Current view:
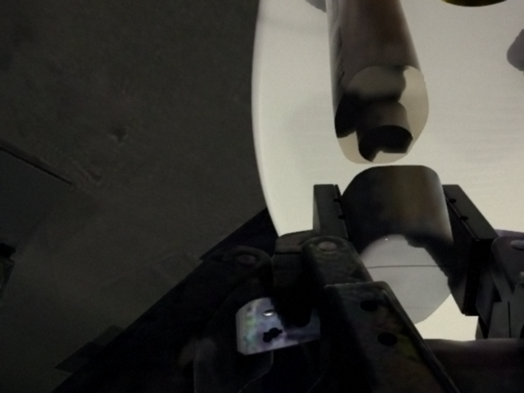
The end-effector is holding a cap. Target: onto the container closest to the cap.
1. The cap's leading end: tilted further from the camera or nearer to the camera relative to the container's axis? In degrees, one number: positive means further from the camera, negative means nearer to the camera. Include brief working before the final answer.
If it were straight, the cap would be seen about 54° from end-on
It's seen about 53° from end-on
Its rear end leans 54 - 53 = 1° nearer to the camera, so its leading end points further from the camera
Final answer: 1
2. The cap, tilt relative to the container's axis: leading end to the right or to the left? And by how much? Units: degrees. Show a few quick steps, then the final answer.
Leading end at (387, 218)
20 mm back along its center line: (398, 278)
If it were straight, that would be at (397, 278)
The difference has a component of 1.2 px to the right
At about 3.84 px/mm, that's 1.2 / 3.84 = 0.3 mm
Its rear end leans asin(0.3 / 20) = 1° that way, so its leading end points to the left
Final answer: left, 1°
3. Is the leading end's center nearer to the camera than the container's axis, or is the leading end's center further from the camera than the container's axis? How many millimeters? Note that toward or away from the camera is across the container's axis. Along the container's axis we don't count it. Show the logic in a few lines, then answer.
Leading end at (387, 218), container at (386, 145)
Gap along the axis ≈ 33.2 mm
Pushed straight on, it lands at (374, 138)
Its miss has a component of 8.7 px nearer to the camera
Scale that way ≈ 2.12 px/mm
Offset = 8.7 / 2.12 = 4.1 mm
Final answer: nearer, 4.1 mm
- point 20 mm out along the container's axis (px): (394, 191)
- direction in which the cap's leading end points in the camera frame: [0.01, -0.76, 0.65]
